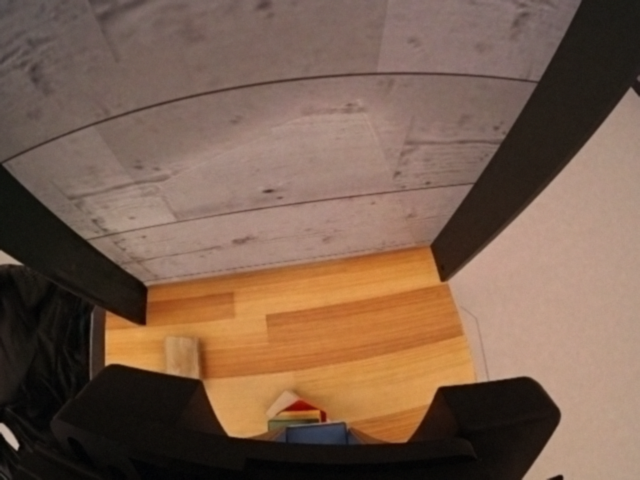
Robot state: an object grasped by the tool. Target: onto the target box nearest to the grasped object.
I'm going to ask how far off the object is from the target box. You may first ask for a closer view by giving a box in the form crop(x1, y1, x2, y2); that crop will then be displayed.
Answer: crop(240, 280, 440, 480)
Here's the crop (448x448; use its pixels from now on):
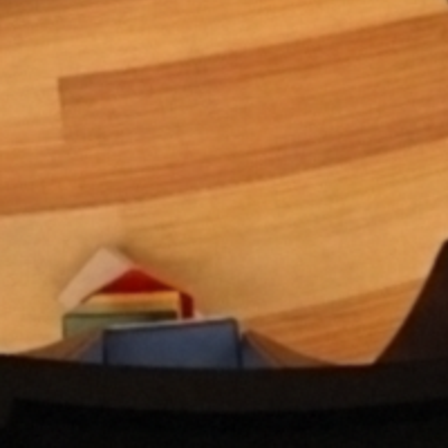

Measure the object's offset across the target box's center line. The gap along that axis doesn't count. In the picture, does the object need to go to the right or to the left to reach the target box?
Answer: It needs to go to the left.

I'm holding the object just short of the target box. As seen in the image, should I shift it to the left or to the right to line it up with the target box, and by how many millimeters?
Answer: To the left, 13.0 mm

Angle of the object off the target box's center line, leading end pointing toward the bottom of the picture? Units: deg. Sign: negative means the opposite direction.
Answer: 6

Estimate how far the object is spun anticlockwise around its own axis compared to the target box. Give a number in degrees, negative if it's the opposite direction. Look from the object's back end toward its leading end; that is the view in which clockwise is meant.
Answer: 2

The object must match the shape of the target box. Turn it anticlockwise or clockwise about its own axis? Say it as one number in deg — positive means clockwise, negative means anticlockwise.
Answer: 2
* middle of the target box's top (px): (122, 366)
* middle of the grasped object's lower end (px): (174, 380)
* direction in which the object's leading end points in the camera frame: [-0.01, 0.52, 0.86]

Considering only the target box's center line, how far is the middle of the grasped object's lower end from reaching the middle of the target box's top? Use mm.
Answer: Hard to tell when looking along the axis: about 0 to 17 mm. A side view would settle it.
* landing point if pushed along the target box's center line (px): (174, 374)
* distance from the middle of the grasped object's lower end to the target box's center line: 13.2 mm
